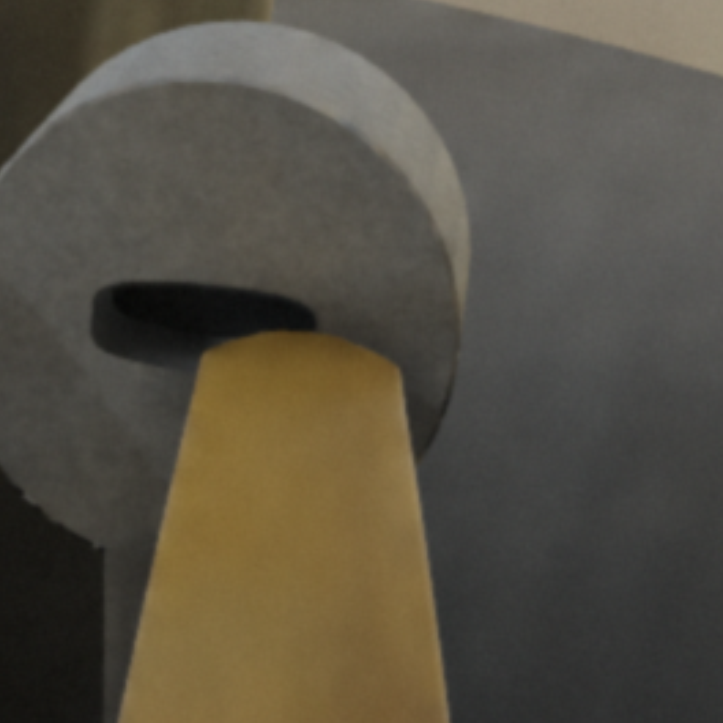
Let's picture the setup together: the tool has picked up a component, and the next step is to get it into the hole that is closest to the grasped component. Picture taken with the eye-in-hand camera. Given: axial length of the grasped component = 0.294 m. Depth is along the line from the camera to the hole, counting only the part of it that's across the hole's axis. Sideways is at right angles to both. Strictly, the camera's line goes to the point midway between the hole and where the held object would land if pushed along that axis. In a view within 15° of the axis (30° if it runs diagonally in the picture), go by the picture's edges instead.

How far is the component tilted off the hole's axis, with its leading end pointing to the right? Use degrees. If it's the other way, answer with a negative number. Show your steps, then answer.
Leading end at (300, 360)
50 mm back along its center line: (288, 537)
If it were straight, that would be at (245, 530)
The difference has a component of 42.5 px to the right
At about 12.05 px/mm, that's 42.5 / 12.05 = 3.5 mm
Its rear end leans asin(3.5 / 50) = 4° that way, so its leading end points to the left
=> -4
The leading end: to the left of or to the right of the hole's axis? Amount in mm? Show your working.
Leading end at (300, 360), hole at (203, 329)
Gap along the axis ≈ 1.9 mm
Pushed straight in, it lands at (302, 354)
Its miss has a component of 101.4 px to the right
Scale that way ≈ 9.86 px/mm
Offset = 101.4 / 9.86 = 10.3 mm
=> Right, 10.3 mm
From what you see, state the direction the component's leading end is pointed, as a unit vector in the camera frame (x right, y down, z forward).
[-0.05, -0.15, 0.99]
